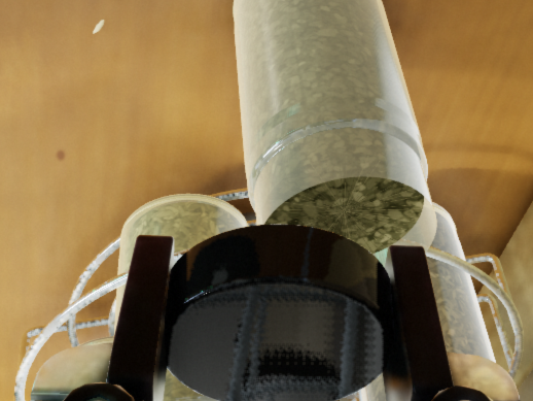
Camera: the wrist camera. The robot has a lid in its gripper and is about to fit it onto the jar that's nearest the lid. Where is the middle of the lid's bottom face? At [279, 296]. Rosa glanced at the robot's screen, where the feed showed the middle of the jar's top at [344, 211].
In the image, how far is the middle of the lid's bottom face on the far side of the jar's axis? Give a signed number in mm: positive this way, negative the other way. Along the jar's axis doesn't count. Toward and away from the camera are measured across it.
-5.0

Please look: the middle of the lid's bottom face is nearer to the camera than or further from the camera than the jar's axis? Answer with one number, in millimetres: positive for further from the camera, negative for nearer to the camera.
-5.0

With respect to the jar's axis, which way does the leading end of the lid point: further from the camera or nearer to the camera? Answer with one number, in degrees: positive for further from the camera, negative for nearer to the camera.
+1

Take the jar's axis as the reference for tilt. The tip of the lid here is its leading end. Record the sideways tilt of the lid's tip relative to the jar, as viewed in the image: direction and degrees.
Right, 6°

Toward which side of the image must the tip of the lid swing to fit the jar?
Left

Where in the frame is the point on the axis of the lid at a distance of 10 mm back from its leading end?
[278, 339]

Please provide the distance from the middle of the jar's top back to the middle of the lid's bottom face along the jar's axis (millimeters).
23.4

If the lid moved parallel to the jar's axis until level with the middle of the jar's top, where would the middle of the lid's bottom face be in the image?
[270, 207]
